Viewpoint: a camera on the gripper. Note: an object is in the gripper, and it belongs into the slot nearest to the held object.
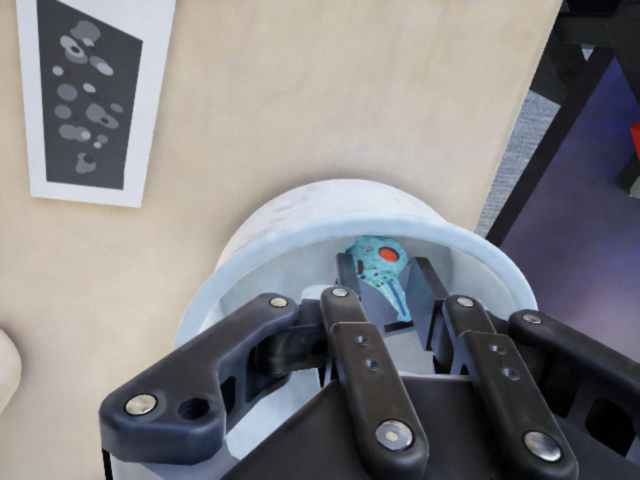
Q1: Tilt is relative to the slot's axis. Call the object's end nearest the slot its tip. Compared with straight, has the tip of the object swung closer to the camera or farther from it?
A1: farther
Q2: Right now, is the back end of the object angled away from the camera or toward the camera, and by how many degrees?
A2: Toward the camera, 4 degrees
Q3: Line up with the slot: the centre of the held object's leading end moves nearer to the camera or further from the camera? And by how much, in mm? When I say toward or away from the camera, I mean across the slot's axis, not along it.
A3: 0 mm
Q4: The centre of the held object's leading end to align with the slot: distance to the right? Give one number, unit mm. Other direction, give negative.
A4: -2
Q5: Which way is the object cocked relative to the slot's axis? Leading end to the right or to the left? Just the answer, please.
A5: right
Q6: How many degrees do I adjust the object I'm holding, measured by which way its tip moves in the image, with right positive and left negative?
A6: -7°
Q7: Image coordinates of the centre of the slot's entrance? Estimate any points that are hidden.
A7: (405, 324)
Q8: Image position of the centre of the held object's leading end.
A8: (409, 320)
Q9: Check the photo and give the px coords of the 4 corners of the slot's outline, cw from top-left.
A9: (383, 325), (425, 315), (428, 322), (384, 333)
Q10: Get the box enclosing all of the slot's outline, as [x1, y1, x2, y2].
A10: [383, 315, 428, 333]
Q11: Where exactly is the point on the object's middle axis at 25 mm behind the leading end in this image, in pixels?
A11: (389, 285)
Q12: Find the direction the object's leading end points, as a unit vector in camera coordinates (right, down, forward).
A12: [0.46, 0.71, 0.53]
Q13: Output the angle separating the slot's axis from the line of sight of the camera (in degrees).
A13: 45
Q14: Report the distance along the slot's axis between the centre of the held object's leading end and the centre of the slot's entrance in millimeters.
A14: 1 mm
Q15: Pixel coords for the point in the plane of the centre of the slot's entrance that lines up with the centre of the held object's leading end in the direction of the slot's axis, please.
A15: (410, 322)
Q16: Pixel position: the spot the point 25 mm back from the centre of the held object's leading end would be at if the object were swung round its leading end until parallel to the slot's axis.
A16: (394, 281)
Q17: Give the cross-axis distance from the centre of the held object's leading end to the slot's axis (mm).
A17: 2
